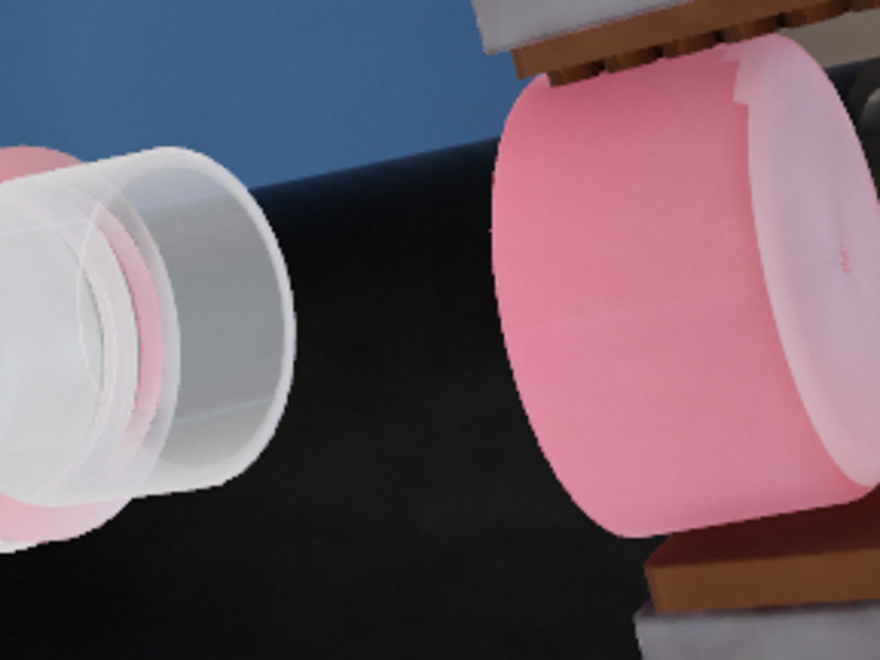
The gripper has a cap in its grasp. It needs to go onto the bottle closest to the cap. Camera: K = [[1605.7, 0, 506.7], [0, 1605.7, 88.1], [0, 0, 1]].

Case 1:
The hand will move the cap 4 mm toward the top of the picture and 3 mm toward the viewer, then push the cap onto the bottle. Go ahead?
Not yet. Swing the cap's back end 2° toward the viewer, pivoting on its leading end. Then make that move, and slide it straight on.
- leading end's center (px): [600, 298]
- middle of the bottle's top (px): [191, 314]
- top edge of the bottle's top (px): [168, 145]
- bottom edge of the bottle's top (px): [214, 487]
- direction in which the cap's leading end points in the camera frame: [-0.88, 0.22, 0.42]
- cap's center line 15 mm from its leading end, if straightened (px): [810, 265]
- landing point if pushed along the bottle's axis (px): [219, 356]
